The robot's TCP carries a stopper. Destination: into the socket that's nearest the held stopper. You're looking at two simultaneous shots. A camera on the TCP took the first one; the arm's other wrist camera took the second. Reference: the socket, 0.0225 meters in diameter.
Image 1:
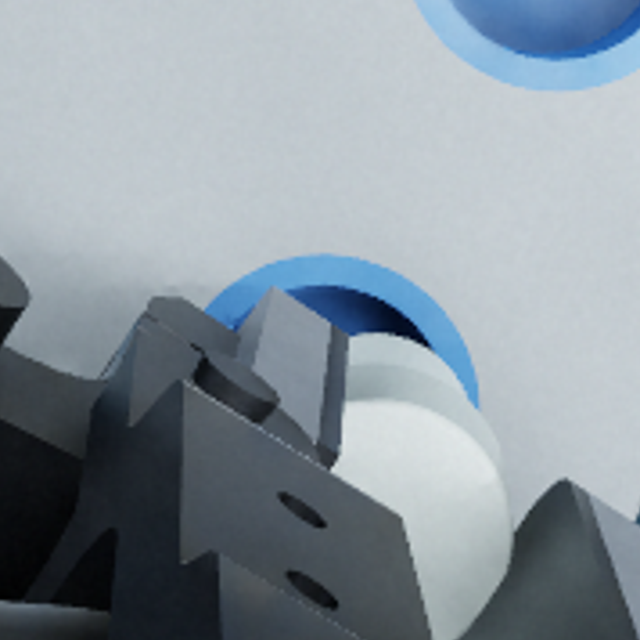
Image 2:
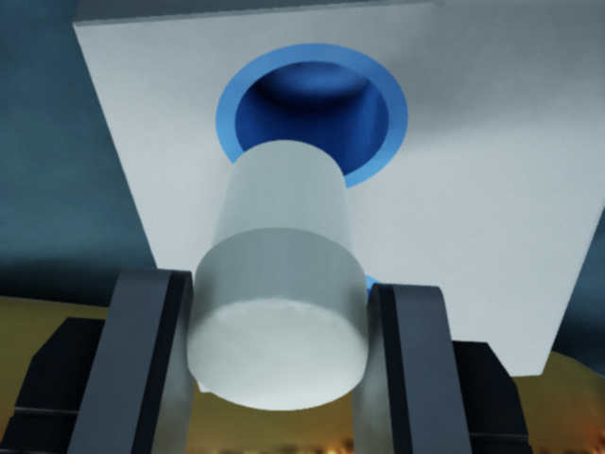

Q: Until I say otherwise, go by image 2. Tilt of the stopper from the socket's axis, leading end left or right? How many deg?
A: 2° right
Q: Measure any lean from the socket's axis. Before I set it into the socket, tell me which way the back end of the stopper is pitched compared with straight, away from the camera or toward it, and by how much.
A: Toward the camera by 4°
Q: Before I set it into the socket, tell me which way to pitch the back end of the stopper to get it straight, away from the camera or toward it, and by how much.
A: Away from the camera by 4°
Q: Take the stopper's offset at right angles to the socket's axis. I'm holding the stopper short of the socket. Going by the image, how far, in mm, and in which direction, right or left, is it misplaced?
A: 4 mm, left
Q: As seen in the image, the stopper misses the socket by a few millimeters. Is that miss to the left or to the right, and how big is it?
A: To the left, 4 mm
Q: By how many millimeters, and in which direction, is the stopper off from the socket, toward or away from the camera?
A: 3 mm away from the camera
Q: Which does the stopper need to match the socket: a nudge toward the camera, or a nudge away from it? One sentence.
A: It needs a nudge toward the camera.
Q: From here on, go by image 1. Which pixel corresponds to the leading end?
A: (375, 425)
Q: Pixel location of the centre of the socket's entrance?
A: (323, 410)
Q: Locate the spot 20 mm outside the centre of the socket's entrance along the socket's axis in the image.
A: (317, 456)
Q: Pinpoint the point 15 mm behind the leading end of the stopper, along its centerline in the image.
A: (375, 476)
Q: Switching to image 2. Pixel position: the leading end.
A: (286, 184)
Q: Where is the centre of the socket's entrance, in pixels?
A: (311, 126)
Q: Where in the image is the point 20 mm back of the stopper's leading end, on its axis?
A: (280, 293)
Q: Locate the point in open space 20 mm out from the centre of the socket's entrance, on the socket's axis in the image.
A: (316, 227)
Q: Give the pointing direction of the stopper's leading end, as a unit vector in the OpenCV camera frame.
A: [0.02, -0.69, 0.72]
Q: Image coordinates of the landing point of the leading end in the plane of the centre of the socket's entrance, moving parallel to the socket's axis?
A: (286, 141)
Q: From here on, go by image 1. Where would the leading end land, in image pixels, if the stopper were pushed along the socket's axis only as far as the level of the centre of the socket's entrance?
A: (375, 405)
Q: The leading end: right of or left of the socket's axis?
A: Right
